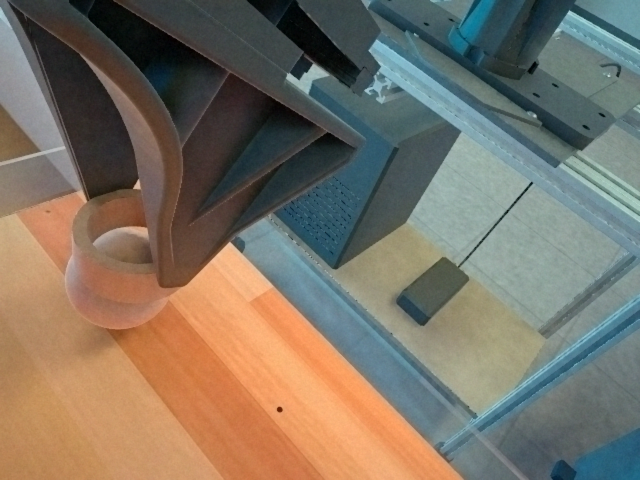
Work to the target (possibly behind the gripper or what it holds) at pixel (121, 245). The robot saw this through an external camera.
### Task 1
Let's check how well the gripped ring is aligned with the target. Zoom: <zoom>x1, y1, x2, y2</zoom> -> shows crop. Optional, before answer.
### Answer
<zoom>30, 140, 240, 350</zoom>
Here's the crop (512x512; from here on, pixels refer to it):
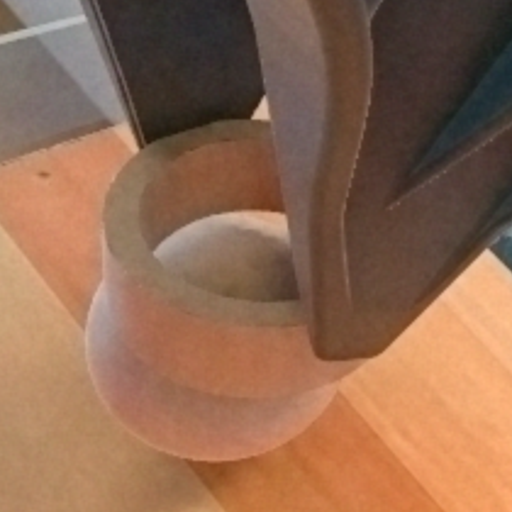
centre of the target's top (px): [224, 258]
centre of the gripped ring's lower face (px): [259, 287]
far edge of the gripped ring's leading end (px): [260, 191]
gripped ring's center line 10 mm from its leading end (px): [263, 241]
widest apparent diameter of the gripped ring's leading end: 294 px
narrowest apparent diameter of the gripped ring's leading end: 207 px
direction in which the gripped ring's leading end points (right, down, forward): [-0.31, 0.68, 0.66]
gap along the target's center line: 3.1 mm
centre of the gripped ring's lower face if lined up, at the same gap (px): [224, 244]
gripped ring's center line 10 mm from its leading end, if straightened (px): [260, 242]
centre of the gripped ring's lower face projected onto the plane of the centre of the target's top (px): [258, 300]

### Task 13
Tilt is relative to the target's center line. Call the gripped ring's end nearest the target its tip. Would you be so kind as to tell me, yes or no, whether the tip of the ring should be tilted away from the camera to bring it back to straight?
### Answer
Yes

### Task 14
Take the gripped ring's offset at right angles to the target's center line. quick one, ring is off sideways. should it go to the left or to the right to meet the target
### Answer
to the left

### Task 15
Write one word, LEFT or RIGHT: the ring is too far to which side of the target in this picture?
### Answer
RIGHT

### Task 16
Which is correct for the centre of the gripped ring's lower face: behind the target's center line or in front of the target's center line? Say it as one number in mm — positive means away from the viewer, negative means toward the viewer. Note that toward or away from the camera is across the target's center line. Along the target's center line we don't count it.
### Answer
-8.3

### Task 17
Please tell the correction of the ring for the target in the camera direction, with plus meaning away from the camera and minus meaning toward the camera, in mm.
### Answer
+8.3 mm
